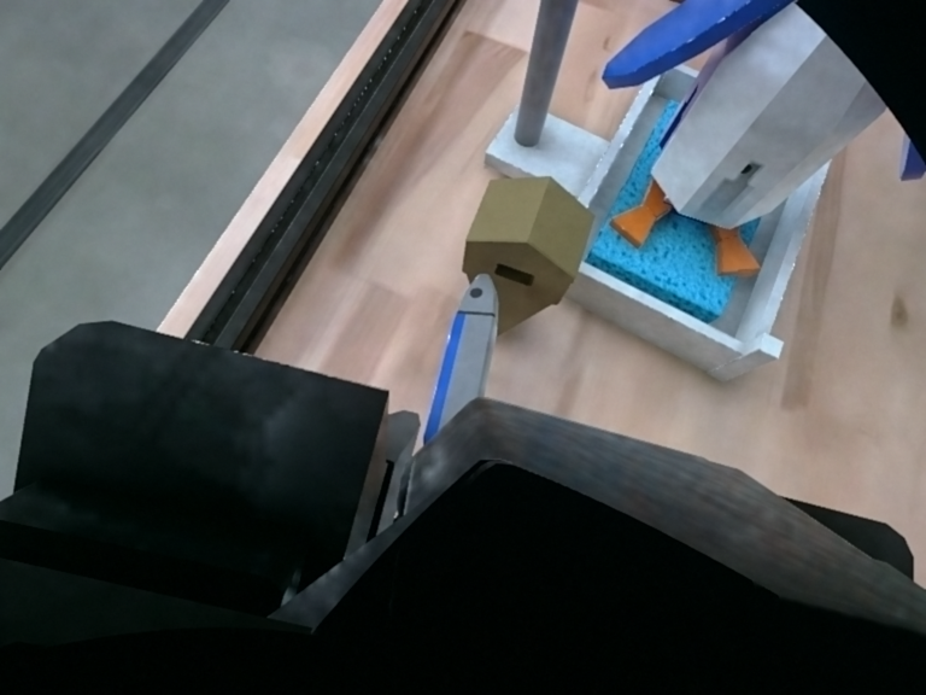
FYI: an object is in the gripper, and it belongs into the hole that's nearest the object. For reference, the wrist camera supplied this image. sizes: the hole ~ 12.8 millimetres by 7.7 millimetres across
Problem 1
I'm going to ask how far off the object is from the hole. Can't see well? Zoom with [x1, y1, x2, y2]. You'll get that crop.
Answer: [360, 190, 610, 440]
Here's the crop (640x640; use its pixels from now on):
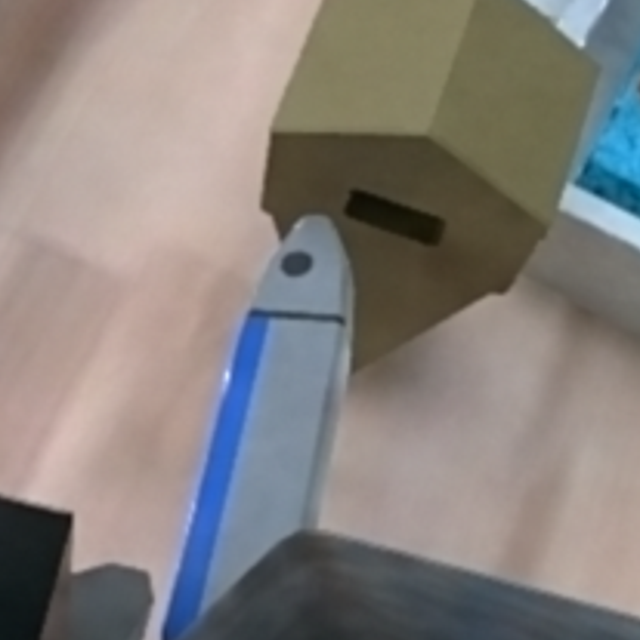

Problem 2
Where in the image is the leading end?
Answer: (320, 231)

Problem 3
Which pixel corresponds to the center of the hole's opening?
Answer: (394, 218)

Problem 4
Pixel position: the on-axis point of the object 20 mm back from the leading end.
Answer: (289, 366)

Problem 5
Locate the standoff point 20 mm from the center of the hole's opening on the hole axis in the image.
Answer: (344, 358)

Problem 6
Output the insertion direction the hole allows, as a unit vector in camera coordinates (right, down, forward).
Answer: [0.33, -0.89, 0.31]

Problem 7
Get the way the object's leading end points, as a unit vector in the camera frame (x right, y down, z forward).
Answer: [0.20, -0.85, 0.50]

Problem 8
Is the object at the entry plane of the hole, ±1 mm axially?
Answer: no

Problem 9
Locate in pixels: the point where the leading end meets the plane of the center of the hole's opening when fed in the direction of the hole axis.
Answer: (335, 190)

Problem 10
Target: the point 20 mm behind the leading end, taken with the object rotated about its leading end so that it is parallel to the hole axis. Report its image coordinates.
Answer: (265, 374)

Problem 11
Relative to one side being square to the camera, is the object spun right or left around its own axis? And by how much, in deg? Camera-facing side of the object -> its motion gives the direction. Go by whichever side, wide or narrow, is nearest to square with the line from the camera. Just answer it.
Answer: 15 degrees left

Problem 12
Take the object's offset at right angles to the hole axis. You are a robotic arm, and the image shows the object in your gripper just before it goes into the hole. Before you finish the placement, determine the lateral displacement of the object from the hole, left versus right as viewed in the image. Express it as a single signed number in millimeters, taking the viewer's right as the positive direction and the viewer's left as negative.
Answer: -8 mm

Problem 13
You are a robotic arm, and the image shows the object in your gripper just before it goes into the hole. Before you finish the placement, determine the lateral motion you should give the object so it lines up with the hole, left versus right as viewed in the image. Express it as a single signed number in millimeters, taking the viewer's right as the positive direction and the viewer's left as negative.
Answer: +8 mm

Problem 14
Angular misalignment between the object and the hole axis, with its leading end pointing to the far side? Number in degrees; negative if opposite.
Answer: 11

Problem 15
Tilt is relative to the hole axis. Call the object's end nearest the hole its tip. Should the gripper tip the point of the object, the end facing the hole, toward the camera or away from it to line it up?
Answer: Toward the camera

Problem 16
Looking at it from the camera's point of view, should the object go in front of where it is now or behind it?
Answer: behind

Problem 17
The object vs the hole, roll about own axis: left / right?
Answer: left

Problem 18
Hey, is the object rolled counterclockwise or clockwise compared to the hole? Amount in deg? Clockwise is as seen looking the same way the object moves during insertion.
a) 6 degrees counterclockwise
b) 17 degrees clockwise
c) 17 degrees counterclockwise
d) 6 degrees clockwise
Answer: c

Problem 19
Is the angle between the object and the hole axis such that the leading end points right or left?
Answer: left
